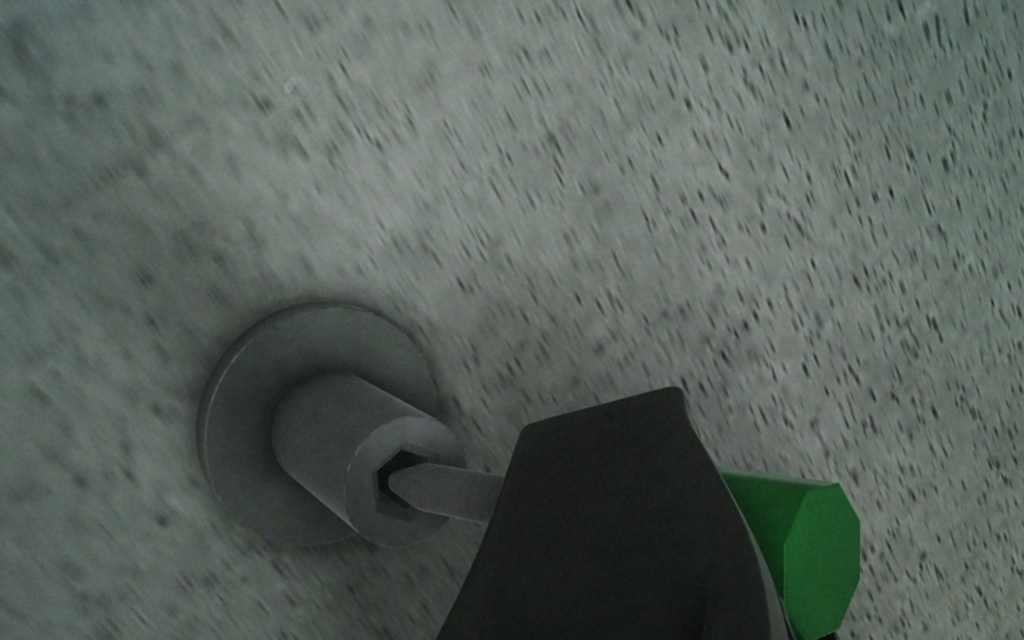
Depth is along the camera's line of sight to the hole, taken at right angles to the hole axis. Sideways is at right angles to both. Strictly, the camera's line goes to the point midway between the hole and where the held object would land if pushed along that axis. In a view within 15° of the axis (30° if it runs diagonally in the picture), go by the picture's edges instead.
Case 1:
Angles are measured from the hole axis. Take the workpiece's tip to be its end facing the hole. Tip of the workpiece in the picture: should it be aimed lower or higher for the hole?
higher
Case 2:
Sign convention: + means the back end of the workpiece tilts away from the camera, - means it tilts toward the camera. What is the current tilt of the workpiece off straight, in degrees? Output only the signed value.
+6
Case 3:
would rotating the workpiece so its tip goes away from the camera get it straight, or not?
yes
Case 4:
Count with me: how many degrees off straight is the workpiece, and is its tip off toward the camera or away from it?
6 degrees, toward the camera.
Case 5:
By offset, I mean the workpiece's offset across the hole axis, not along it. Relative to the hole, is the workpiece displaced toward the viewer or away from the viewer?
Toward the viewer
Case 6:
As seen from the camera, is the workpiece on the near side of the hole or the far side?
near
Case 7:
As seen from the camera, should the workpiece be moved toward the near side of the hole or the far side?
far
